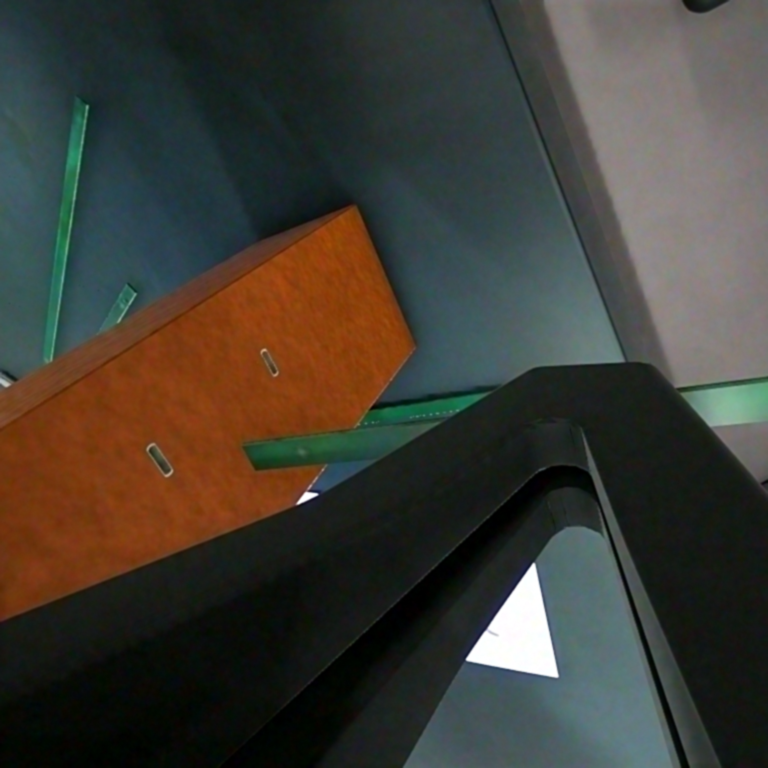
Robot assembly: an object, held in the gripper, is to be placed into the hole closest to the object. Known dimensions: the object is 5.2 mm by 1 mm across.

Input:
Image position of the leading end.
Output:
(250, 456)

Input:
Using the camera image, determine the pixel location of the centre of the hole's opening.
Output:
(160, 460)

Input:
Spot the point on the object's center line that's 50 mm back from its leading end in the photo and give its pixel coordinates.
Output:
(608, 416)

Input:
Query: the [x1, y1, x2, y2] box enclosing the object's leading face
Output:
[241, 442, 258, 470]

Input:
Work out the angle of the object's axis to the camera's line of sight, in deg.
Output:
52°

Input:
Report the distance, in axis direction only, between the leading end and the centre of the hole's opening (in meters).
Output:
0.0226 m

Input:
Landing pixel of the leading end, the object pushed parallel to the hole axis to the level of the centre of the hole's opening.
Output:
(159, 464)

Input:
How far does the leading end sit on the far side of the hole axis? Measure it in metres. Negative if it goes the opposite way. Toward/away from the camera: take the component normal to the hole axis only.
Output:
-0.0001

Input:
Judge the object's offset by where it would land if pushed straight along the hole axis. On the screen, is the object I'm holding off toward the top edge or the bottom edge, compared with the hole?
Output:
bottom

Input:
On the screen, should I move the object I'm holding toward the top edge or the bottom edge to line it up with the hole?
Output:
top

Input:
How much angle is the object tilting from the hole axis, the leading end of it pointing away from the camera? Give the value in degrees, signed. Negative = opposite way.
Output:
-9

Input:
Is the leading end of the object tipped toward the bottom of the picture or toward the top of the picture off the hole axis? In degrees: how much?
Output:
Down, 1°
